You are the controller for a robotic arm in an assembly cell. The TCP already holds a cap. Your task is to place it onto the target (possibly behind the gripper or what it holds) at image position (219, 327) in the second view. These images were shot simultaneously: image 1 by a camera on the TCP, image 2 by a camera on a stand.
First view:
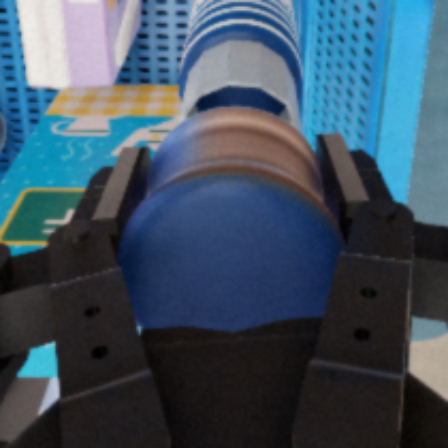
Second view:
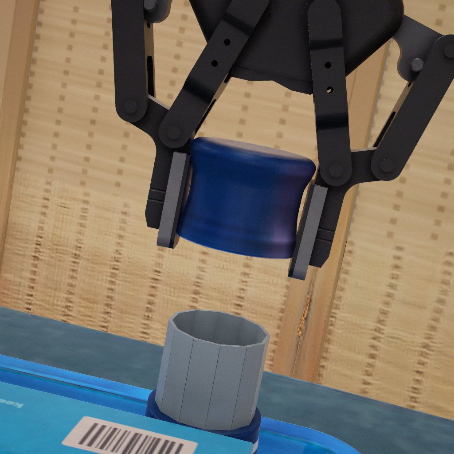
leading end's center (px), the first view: (235, 186)
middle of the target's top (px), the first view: (239, 137)
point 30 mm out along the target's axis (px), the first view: (237, 193)
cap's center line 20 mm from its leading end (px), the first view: (233, 230)
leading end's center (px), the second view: (235, 243)
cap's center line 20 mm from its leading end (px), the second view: (245, 193)
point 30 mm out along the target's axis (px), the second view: (233, 255)
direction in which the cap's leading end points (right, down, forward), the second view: [-0.19, 0.97, 0.15]
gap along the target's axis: 34 mm
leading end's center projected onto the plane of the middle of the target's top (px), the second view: (220, 323)
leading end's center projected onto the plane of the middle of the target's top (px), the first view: (237, 124)
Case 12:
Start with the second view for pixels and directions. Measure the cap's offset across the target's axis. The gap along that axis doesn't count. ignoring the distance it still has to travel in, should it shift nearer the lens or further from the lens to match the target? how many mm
nearer the lens, 5 mm
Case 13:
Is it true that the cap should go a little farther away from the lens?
No
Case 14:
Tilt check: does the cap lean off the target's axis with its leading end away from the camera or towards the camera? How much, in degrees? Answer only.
5° towards
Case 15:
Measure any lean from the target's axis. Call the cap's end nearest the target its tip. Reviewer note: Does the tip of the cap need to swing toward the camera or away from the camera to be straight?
The tip needs to swing 5° away from the camera.
